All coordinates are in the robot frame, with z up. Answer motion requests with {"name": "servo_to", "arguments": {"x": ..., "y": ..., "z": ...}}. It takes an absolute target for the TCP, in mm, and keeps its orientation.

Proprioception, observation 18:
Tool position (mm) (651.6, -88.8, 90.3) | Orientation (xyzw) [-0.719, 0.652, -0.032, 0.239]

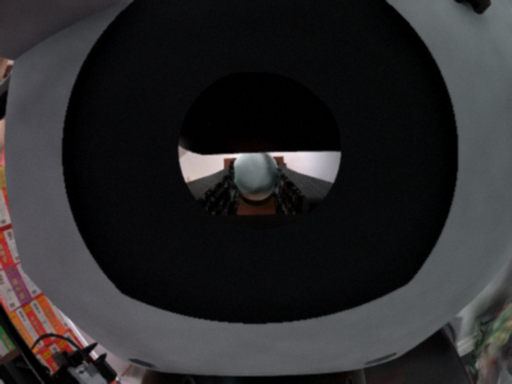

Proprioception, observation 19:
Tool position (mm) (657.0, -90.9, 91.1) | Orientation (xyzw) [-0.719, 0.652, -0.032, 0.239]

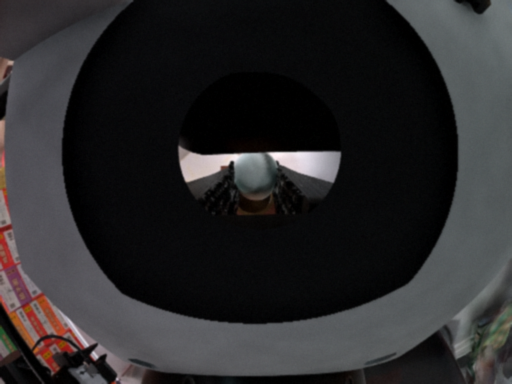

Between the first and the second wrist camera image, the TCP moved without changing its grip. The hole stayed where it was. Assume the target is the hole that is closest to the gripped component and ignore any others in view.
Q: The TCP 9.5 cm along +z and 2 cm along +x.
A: {"name": "servo_to", "arguments": {"x": 677.0, "y": -90.9, "z": 186.1}}
